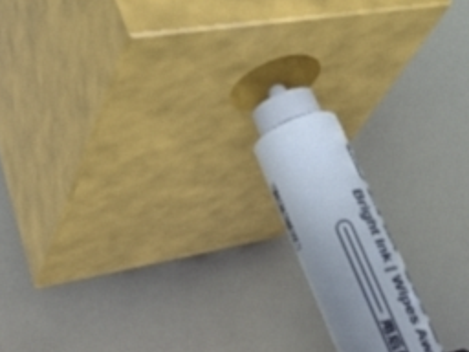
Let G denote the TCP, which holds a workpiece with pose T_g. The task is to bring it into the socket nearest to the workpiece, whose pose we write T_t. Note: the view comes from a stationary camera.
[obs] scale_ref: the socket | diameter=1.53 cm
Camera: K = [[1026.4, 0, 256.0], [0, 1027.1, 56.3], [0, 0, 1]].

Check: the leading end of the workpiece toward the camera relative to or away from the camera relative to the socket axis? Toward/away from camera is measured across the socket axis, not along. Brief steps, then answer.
Leading end at (274, 85), socket at (275, 83)
Gap along the axis ≈ 2.4 mm
Pushed straight in, it lands at (268, 72)
Its miss has a component of 12.5 px toward the camera
Scale that way ≈ 2.98 px/mm
Offset = 12.5 / 2.98 = 4.2 mm
So: Toward
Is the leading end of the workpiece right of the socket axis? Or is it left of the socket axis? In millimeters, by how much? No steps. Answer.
Left, 0.3 mm
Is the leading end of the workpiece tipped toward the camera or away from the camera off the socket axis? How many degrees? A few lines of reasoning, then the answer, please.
Leading end at (274, 85)
30 mm back along its center line: (354, 268)
If it were straight, that would be at (351, 262)
The difference has a component of 7.7 px away from the camera
At about 2.07 px/mm, that's 7.7 / 2.07 = 3.7 mm
Its rear end leans asin(3.7 / 30) = 7° that way, so its leading end points toward the camera
So: Toward, 7°
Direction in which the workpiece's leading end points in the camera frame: [-0.37, -0.85, 0.37]
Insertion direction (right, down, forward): [-0.35, -0.80, 0.49]
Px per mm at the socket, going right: 6.4
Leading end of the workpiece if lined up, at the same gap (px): (280, 96)
